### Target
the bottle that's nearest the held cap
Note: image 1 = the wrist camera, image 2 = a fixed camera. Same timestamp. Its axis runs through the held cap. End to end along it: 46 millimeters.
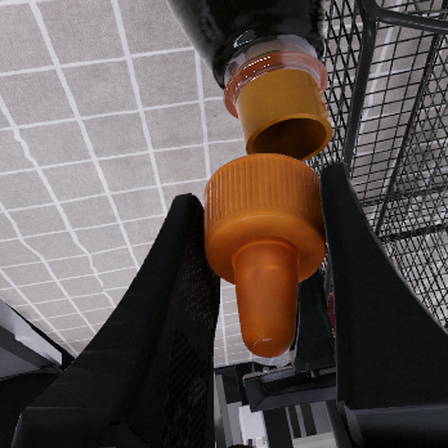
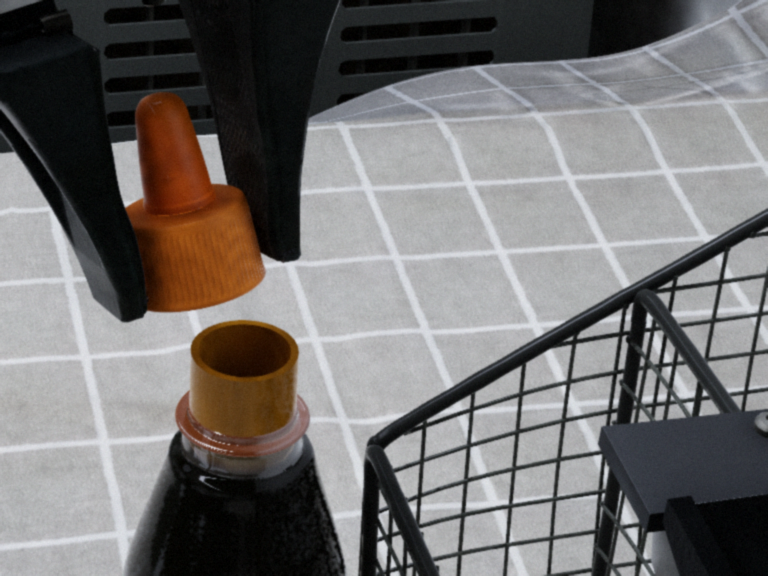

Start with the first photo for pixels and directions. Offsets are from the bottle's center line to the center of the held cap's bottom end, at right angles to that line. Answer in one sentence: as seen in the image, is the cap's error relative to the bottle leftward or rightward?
Its error is leftward.
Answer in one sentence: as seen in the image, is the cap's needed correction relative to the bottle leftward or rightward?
Its needed correction is rightward.
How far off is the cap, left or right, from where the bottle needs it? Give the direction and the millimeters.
10.5 mm left
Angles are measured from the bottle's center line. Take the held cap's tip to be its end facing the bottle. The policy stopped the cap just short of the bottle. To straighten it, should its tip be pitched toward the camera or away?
Its tip should be pitched toward the camera.
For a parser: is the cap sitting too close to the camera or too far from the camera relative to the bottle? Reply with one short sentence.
It is too close to the camera.
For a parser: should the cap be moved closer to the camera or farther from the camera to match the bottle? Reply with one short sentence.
It should be moved farther from the camera.
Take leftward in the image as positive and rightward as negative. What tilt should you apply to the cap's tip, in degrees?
7°
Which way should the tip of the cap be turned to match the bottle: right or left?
Left
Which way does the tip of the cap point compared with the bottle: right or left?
Right
